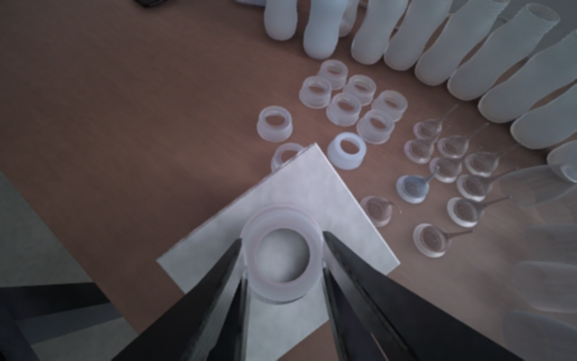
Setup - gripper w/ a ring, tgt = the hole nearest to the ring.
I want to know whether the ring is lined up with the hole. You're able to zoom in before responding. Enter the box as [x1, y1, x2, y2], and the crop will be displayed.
[180, 100, 400, 320]
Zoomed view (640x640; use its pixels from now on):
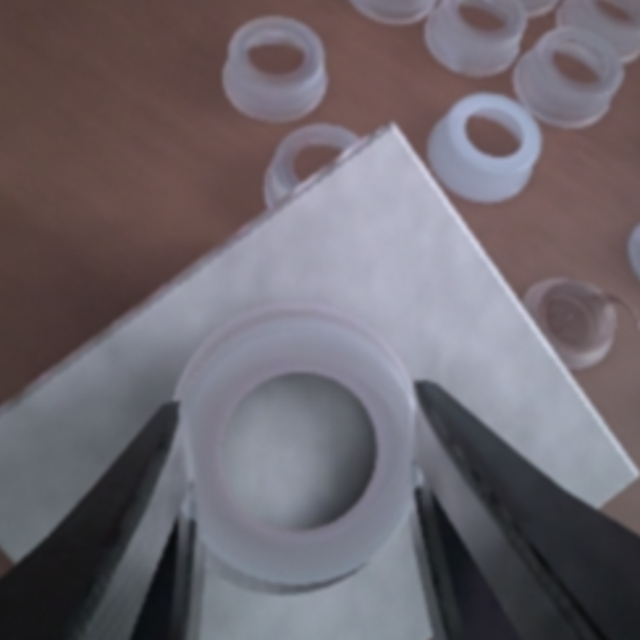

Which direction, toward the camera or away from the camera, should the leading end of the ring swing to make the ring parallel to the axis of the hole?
Toward

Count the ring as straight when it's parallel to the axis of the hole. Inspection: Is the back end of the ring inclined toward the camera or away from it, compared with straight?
The back end is inclined 8° toward the camera.

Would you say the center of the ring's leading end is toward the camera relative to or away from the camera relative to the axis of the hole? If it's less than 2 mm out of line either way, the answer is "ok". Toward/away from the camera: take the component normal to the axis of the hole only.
Toward

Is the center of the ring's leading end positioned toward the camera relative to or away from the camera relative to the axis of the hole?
Toward
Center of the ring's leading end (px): (296,423)
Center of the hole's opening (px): (289,478)
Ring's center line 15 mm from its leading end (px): (299,446)
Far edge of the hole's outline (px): (304,593)
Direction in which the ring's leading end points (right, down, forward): [-0.06, 0.08, 0.99]
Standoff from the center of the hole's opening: 4.9 mm
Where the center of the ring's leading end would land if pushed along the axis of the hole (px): (294,413)
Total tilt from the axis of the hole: 9°
